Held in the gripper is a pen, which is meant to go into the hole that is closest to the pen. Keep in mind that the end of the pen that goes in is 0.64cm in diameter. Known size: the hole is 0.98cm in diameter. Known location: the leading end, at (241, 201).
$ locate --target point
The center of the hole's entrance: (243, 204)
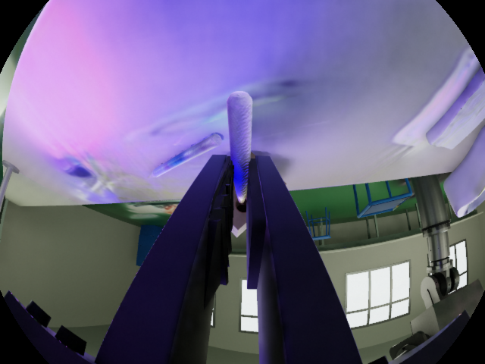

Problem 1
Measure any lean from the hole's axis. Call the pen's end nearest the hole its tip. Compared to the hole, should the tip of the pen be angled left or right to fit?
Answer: Left.

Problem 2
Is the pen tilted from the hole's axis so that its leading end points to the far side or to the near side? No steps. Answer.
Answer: near side

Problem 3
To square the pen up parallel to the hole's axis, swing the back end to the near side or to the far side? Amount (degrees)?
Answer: 11.4° to the near side

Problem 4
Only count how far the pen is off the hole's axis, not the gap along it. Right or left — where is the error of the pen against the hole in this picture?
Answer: Left

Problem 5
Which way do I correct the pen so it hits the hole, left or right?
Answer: right

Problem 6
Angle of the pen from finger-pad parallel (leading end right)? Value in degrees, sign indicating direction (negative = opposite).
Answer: +1.2
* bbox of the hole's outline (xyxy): [235, 197, 251, 212]
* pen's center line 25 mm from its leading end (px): (241, 173)
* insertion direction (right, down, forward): [-0.05, 0.41, 0.91]
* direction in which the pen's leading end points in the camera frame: [0.00, 0.59, 0.80]
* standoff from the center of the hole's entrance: 9 mm
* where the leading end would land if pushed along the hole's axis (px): (240, 205)
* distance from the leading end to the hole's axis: 2 mm
